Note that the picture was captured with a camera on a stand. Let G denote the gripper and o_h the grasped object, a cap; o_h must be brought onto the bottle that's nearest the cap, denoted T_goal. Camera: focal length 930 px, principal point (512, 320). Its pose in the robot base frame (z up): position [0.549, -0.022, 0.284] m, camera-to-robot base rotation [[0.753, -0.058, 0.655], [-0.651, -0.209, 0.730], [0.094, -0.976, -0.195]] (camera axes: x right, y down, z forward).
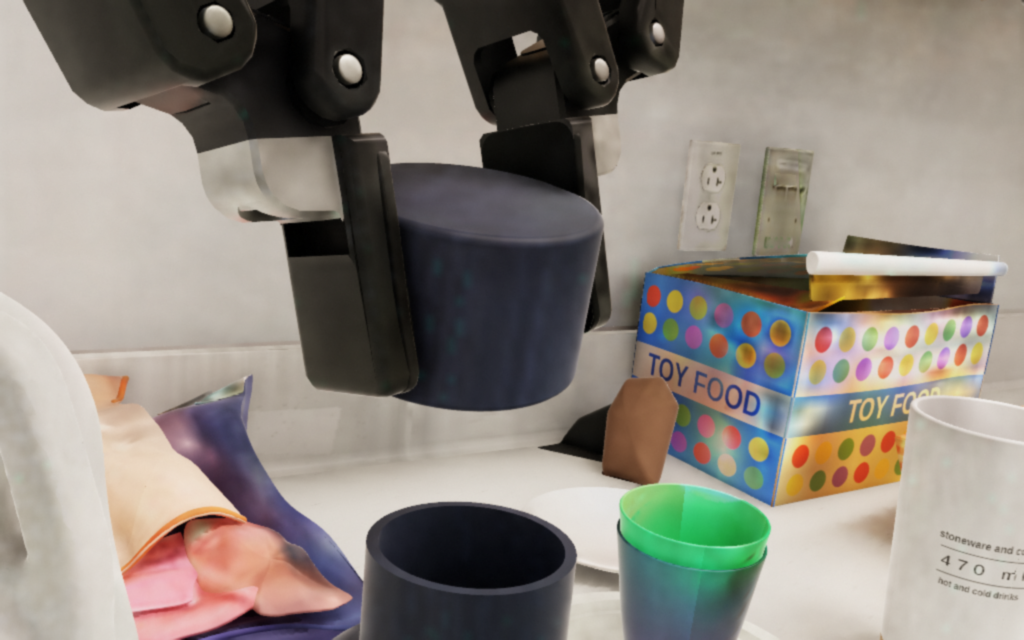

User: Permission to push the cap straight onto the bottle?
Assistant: Not yet. Tilt the cap's upper end 3° to the left and 11° further from the camera, pivoting on its leading end. Shift the cap 6.1 mm to the right and 5.4 mm nearer to the camera. Then slide it straight on.
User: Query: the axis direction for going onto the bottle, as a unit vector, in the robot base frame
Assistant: [0.00, 0.00, -1.00]
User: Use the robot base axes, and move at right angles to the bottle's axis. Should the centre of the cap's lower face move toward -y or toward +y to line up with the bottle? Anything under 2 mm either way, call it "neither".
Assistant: -y
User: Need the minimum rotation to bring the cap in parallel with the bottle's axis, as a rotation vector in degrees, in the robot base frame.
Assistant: [-10, 5, 0]
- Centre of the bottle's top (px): (472, 543)
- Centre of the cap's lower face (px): (453, 354)
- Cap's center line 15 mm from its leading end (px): (464, 272)
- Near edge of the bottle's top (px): (469, 595)
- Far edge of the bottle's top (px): (474, 501)
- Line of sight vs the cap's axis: 65°
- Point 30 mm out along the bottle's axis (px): (487, 375)
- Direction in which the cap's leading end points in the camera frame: [-0.15, 0.91, 0.38]
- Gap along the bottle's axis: 31.9 mm
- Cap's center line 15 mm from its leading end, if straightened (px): (460, 267)
